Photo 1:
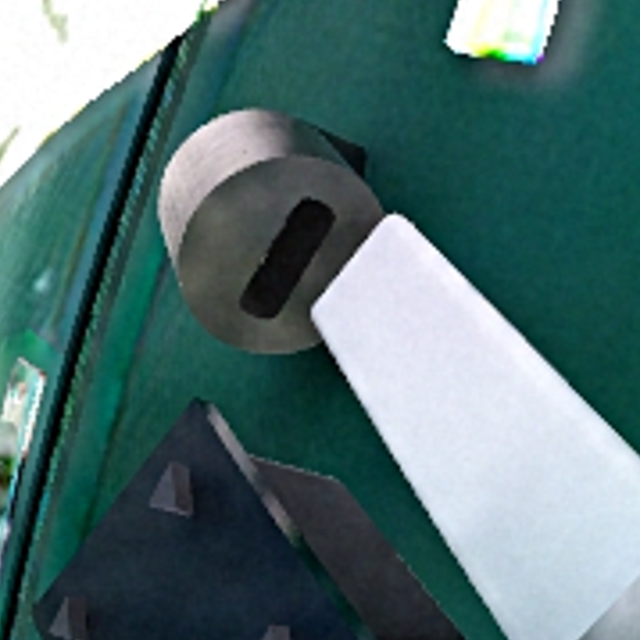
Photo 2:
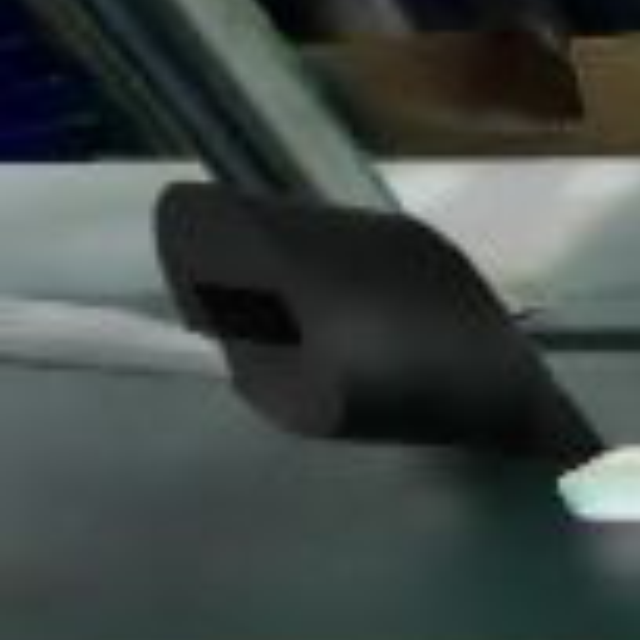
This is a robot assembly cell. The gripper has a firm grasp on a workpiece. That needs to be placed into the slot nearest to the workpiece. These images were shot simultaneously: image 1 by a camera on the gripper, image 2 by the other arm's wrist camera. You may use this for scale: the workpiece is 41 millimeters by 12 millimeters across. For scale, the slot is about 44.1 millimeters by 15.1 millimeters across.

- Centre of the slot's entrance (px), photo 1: (286, 260)
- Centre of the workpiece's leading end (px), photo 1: (362, 272)
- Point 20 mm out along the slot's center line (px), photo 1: (303, 288)
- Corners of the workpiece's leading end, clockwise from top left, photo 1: (391, 208), (420, 229), (335, 334), (305, 316)
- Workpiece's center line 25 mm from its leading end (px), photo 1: (391, 310)
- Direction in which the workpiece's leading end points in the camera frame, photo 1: [-0.38, -0.35, 0.86]
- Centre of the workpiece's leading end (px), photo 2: (176, 347)
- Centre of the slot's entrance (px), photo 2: (248, 315)
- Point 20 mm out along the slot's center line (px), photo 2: (158, 305)
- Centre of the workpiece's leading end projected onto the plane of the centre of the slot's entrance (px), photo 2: (296, 357)
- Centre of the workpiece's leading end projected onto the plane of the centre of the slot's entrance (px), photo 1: (336, 236)
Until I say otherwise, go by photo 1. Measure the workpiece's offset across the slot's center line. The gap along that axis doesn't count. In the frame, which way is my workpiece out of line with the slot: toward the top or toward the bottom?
top
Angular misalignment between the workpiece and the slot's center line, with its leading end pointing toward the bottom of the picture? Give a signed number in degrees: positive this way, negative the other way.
2
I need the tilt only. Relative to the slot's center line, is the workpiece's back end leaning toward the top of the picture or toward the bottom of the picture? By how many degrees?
2 deg up
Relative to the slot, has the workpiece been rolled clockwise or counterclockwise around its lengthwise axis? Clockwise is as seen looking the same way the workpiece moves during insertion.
Clockwise
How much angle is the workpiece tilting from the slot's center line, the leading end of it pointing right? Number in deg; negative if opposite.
0
